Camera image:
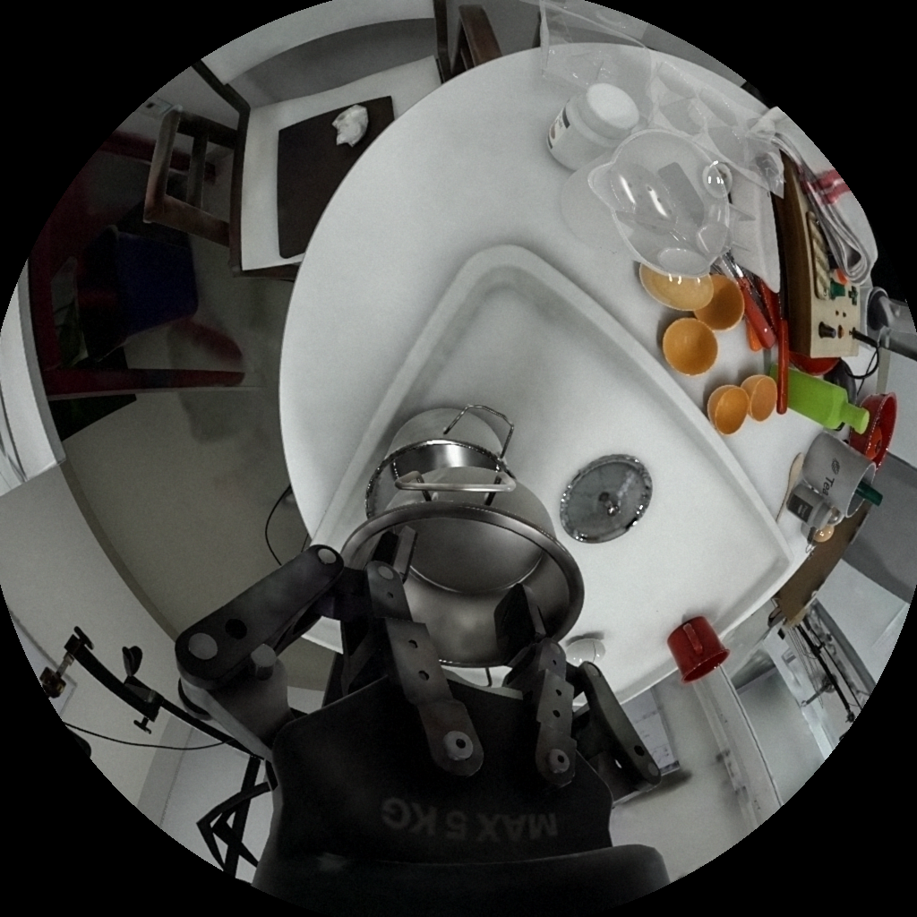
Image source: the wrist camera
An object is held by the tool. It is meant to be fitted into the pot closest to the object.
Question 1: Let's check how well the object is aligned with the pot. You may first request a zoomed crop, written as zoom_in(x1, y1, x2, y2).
zoom_in(330, 310, 720, 700)
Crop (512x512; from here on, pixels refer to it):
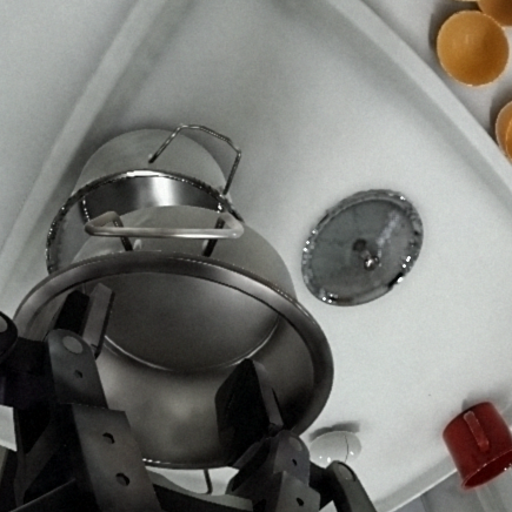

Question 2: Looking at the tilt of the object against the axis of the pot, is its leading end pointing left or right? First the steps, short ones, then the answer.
Leading end at (180,301)
50 mm back along its center line: (162,405)
If it were straight, that would be at (187,407)
The difference has a component of 24.3 px left
At about 3.42 px/mm, that's 24.3 / 3.42 = 7.1 mm
Its rear end leans asin(7.1 / 50) = 8° that way, so its leading end points right
Answer: right

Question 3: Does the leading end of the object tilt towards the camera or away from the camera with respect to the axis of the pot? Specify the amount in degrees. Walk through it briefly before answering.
If it were straight, the object would be seen about 40° from end-on
It's seen about 40° from end-on
Its rear end leans 40 - 40 = 0°
Answer: 0°

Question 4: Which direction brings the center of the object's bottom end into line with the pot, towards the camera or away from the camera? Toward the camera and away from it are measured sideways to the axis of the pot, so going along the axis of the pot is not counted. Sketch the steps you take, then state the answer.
Leading end at (180,301), pot at (148,267)
Gap along the axis ≈ 33.8 mm
Pushed straight in, it lands at (177,252)
Its miss has a component of 14.8 px towards the camera
Scale that way ≈ 1.81 px/mm
Offset = 14.8 / 1.81 = 8.2 mm
Answer: away

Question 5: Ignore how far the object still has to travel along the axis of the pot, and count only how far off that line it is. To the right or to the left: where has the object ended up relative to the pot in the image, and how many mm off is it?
To the right, 13.5 mm

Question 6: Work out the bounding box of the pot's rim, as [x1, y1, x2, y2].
[52, 178, 246, 336]

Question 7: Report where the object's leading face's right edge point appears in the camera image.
(288,307)

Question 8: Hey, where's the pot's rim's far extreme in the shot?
(150,337)

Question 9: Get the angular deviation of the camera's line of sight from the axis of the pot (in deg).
36

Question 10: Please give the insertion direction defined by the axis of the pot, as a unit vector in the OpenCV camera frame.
[-0.01, -0.44, 0.90]

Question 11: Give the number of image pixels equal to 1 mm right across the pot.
2.2

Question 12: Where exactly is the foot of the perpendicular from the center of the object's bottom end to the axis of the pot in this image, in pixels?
(145,317)

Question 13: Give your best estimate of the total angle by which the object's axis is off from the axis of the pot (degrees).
8

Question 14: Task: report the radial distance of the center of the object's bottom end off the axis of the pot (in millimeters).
15.8
